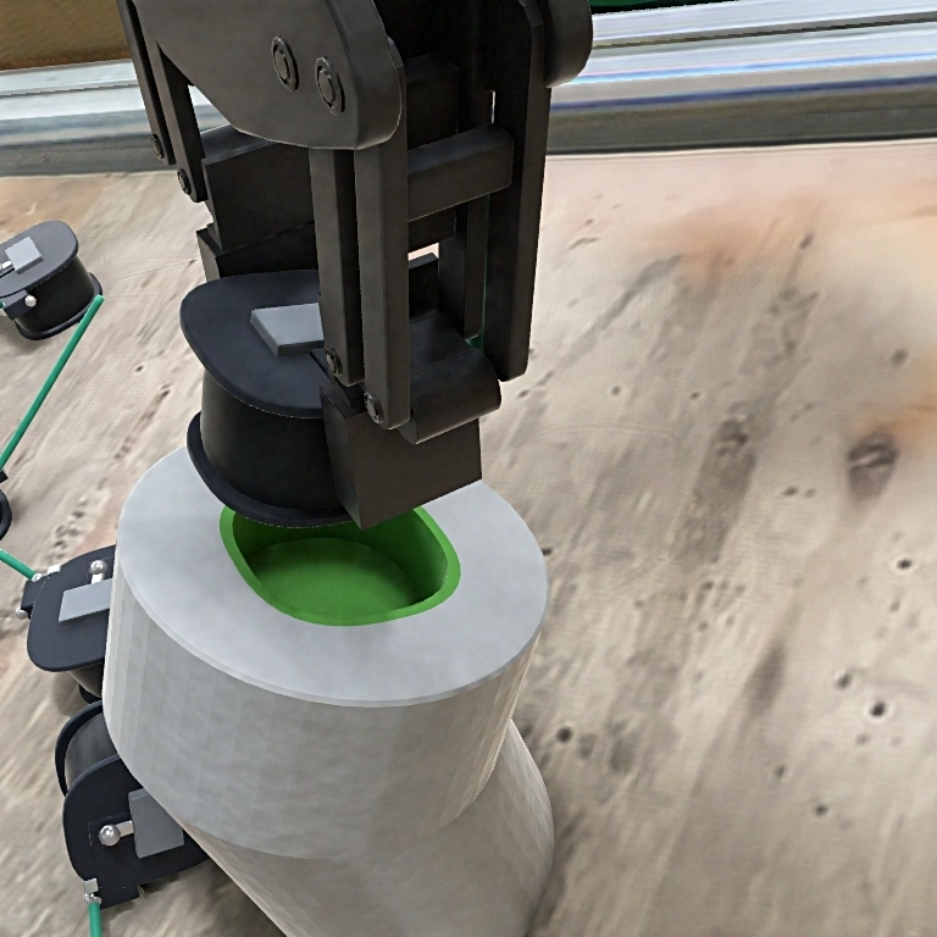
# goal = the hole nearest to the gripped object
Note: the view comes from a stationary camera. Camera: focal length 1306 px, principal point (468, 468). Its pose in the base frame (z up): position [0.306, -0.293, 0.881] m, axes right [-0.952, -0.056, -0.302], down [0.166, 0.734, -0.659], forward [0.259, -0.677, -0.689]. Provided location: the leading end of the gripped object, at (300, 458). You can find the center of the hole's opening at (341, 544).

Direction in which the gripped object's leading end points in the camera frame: [-0.19, 0.80, 0.57]
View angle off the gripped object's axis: 54 degrees
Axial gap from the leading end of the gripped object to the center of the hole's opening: 19.0 mm
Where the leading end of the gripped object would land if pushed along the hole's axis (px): (281, 557)

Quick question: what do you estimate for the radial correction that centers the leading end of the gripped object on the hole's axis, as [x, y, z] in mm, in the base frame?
[-7.0, -5.7, -5.5]

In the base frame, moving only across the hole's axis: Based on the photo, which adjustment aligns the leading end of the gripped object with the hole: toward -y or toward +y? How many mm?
-y, 5.7 mm

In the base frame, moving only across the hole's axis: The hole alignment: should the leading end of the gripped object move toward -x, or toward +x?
-x

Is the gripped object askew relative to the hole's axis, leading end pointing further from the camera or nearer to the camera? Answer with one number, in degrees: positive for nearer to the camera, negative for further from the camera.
-1

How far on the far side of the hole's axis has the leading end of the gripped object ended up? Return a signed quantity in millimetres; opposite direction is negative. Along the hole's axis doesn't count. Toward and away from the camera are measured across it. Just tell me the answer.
-6.1

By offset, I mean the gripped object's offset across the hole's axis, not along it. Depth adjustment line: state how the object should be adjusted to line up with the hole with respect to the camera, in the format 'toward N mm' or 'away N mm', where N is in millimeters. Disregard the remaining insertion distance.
away 6.1 mm

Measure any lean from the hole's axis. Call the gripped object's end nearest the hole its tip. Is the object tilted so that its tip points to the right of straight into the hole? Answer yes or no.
yes

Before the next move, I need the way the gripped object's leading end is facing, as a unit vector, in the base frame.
[0.46, 0.21, -0.86]
